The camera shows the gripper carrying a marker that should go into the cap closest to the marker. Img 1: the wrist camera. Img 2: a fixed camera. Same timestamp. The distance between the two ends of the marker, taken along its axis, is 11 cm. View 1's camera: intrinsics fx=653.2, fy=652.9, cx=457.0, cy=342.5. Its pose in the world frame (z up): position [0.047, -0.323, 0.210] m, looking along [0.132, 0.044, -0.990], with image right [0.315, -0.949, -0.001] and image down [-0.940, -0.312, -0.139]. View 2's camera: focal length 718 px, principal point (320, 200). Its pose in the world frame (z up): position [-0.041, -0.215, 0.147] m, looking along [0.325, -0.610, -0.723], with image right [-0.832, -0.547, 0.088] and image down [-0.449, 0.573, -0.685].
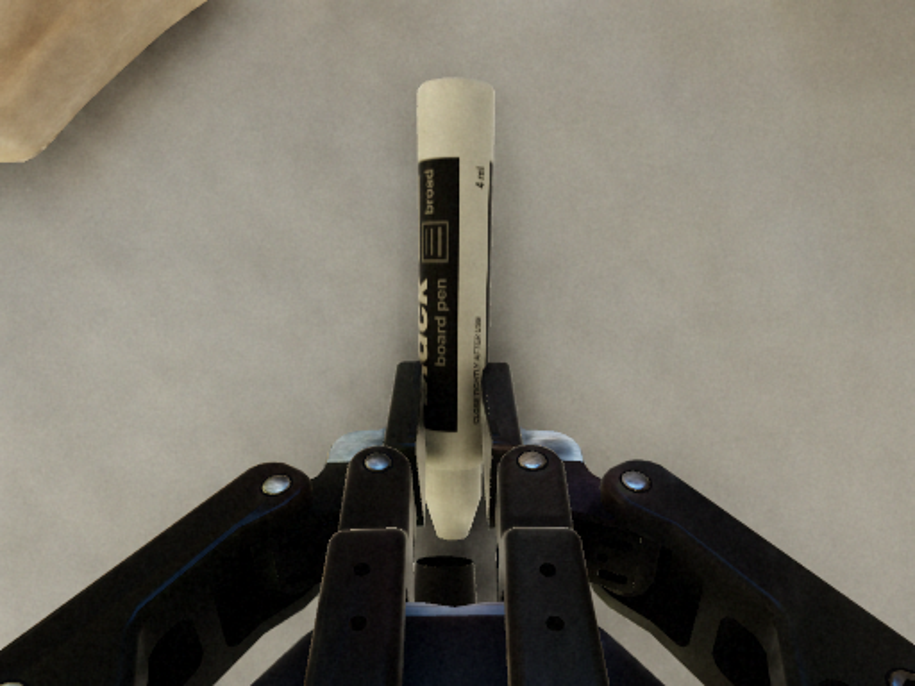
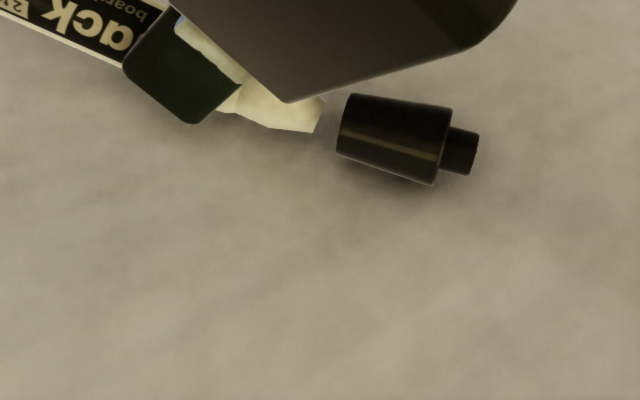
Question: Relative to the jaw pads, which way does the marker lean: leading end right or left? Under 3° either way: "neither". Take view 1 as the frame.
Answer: neither
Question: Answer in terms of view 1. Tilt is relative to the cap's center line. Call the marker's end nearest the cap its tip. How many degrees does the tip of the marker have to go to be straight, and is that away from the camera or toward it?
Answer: 14°, toward the camera
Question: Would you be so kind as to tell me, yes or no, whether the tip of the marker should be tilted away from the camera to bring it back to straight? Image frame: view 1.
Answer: No
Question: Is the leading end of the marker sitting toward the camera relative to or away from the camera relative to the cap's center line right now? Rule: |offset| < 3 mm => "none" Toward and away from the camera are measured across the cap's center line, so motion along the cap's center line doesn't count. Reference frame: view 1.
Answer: none
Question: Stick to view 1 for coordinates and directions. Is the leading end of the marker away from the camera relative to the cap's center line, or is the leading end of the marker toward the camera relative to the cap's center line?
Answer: Away
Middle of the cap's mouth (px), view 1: (444, 562)
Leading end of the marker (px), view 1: (452, 533)
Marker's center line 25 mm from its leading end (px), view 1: (453, 437)
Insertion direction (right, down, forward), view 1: [-0.01, 0.99, -0.14]
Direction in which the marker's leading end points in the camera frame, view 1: [-0.01, 0.99, 0.10]
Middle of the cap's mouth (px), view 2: (346, 123)
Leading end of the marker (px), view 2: (319, 117)
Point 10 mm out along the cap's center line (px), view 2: (304, 113)
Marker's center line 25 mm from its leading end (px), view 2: (222, 73)
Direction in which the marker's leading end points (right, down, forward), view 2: [0.91, 0.41, 0.05]
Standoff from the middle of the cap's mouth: 6.8 mm
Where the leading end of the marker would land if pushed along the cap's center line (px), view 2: (347, 124)
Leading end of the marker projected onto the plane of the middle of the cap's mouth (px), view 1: (452, 561)
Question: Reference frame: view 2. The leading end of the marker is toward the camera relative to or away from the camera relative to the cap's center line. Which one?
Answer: Away
